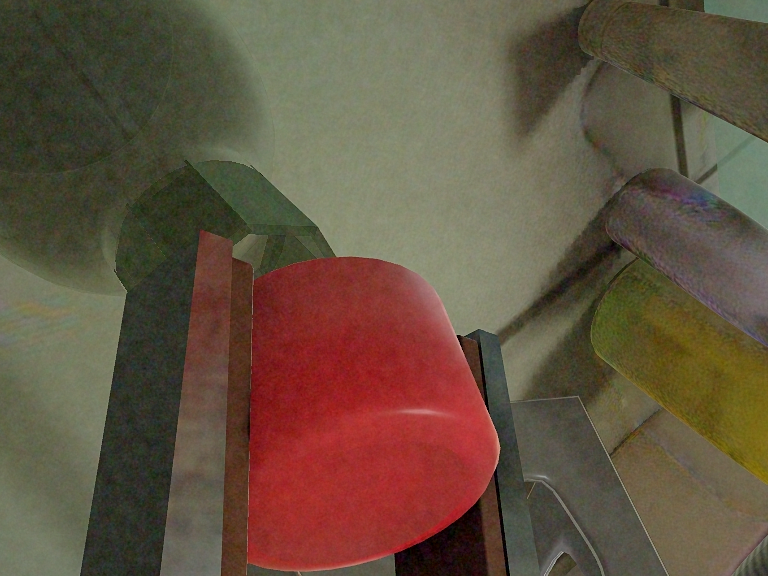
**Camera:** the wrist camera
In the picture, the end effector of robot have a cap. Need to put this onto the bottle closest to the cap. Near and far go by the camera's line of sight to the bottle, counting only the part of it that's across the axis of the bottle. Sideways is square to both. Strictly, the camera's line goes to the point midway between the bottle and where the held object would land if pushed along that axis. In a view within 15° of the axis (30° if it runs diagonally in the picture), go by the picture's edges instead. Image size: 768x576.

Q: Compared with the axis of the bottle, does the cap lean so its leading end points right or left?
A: right
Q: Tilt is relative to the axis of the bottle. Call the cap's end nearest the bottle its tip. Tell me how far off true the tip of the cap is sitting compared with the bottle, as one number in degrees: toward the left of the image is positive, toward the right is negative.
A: -20°
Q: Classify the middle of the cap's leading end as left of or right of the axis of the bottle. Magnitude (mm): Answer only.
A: 2.8 mm right
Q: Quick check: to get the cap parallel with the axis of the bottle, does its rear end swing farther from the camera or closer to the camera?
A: closer
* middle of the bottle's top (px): (260, 309)
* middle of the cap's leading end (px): (316, 339)
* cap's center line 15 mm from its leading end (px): (344, 443)
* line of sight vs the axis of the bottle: 42 degrees
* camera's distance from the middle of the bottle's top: 10.8 cm
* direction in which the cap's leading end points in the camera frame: [-0.26, -0.71, 0.65]
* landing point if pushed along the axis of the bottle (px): (278, 296)
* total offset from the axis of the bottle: 2.9 mm
